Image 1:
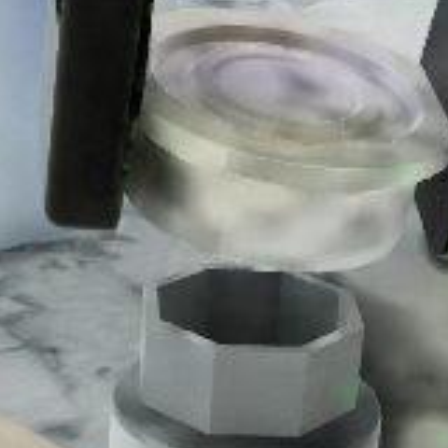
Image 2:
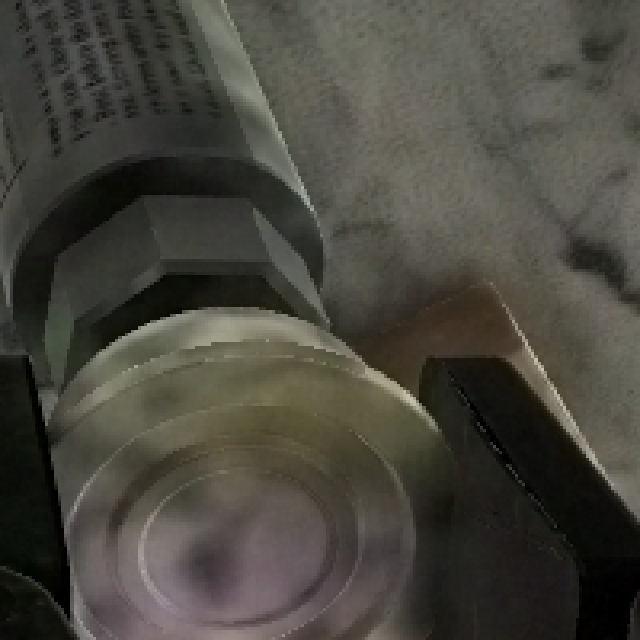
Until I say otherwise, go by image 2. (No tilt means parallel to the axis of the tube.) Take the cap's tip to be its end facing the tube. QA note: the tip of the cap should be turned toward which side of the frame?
Left
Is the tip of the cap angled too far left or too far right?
Too far right
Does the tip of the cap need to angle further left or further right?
Further left
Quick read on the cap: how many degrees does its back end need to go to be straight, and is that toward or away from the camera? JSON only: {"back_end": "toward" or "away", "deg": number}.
{"back_end": "away", "deg": 9}
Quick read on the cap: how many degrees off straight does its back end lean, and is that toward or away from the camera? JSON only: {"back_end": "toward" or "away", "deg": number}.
{"back_end": "toward", "deg": 9}
